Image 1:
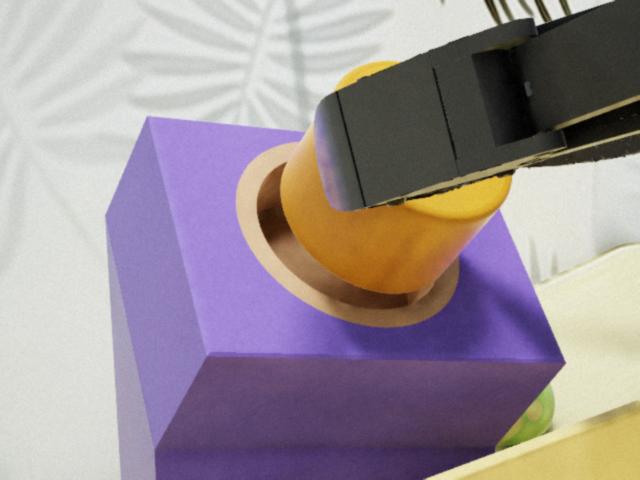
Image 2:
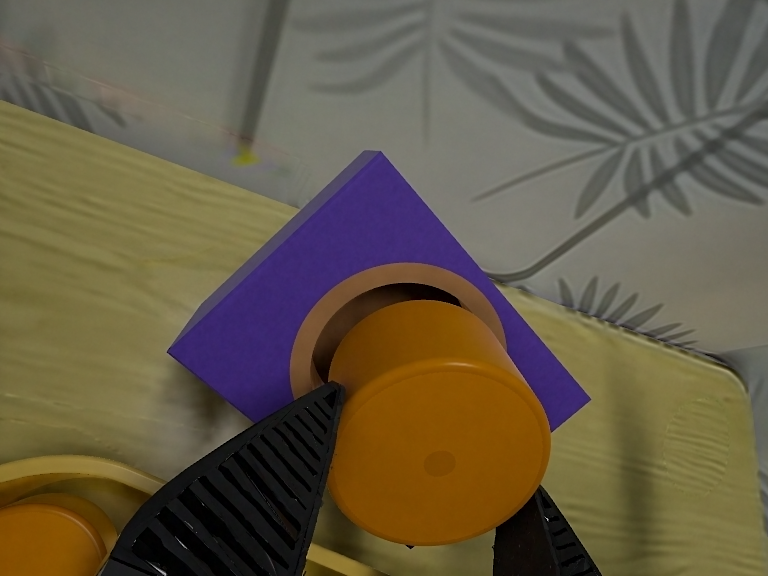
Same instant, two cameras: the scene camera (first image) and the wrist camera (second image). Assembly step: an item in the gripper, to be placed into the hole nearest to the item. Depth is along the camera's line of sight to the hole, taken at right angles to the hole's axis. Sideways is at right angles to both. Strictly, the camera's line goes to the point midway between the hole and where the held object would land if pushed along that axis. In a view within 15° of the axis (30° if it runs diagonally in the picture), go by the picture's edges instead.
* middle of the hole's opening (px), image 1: (350, 229)
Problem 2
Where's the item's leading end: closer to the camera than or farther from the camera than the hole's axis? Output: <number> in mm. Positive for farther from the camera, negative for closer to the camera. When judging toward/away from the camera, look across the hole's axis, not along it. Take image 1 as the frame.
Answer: 3.9
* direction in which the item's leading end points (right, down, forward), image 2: [-0.08, -0.35, 0.93]
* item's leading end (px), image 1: (365, 215)
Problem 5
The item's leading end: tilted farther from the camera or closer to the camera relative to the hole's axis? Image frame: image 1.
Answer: farther
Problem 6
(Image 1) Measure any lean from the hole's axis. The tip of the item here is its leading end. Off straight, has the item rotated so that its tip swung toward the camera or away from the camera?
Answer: Away from the camera
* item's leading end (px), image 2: (417, 379)
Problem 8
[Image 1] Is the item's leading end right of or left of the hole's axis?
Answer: right
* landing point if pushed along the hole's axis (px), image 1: (359, 225)
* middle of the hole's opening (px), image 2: (401, 369)
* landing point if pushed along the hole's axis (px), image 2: (414, 373)
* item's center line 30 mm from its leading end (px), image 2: (434, 444)
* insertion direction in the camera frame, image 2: [-0.14, -0.28, 0.95]
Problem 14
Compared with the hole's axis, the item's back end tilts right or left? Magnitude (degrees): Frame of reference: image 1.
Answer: right, 3.8°
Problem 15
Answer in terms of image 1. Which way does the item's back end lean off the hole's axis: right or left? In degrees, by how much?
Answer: right, 3.8°
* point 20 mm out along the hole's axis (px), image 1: (378, 182)
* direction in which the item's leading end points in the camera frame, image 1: [-0.41, 0.56, 0.72]
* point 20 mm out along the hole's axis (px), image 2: (414, 402)
